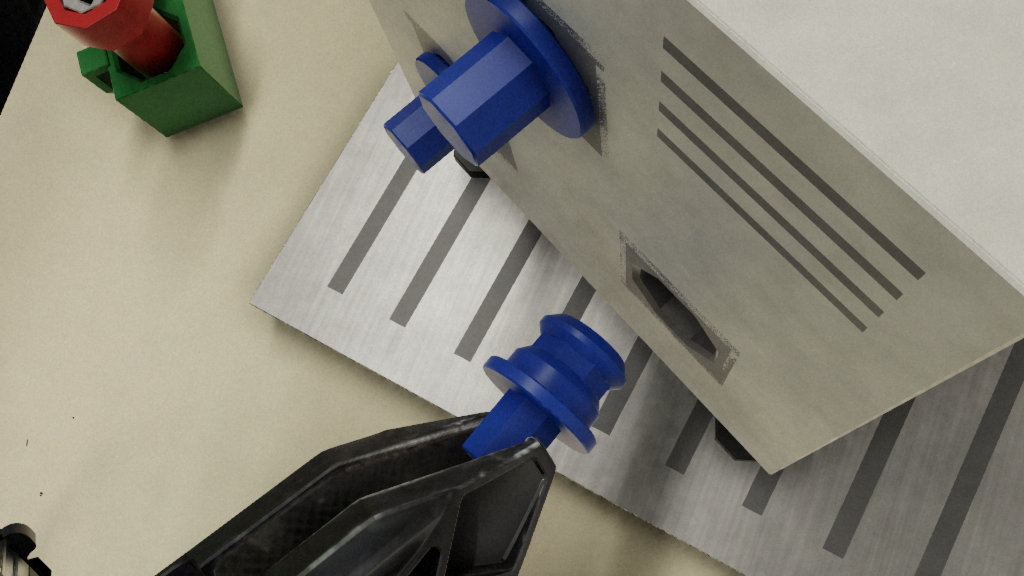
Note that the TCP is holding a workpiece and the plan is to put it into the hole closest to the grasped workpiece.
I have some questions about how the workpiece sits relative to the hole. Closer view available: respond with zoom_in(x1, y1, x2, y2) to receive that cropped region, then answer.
zoom_in(340, 146, 770, 576)
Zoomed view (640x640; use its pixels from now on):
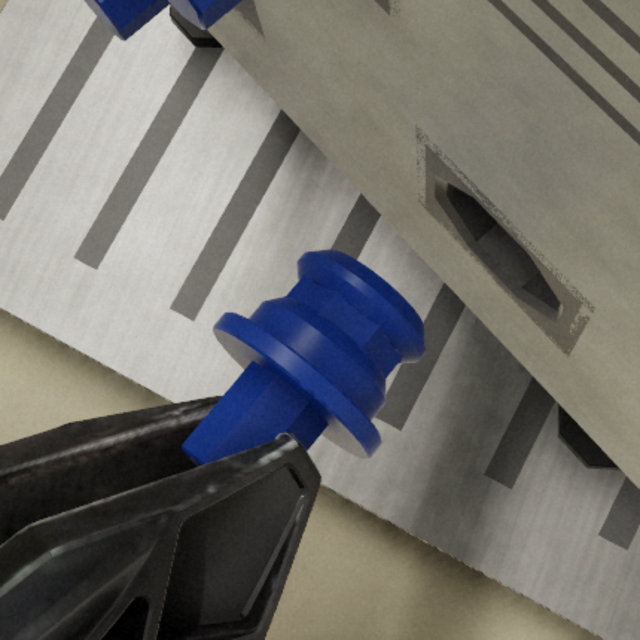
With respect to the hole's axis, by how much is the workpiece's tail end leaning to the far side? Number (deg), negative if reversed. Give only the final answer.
-6
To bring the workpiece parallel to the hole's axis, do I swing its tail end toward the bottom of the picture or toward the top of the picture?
Up
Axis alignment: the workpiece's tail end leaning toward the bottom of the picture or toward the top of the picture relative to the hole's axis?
Down
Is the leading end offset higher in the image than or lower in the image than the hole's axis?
Higher
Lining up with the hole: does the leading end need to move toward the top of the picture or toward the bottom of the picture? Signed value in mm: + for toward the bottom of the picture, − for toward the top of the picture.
5.7
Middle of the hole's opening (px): (497, 249)
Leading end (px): (374, 290)
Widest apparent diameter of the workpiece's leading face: 149 px
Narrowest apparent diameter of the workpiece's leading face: 34 px
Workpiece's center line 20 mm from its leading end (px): (263, 425)
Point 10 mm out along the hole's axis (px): (432, 305)
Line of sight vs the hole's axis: 78°
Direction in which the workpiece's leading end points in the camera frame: [0.64, -0.74, 0.22]
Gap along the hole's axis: 13.8 mm
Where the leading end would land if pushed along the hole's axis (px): (463, 213)
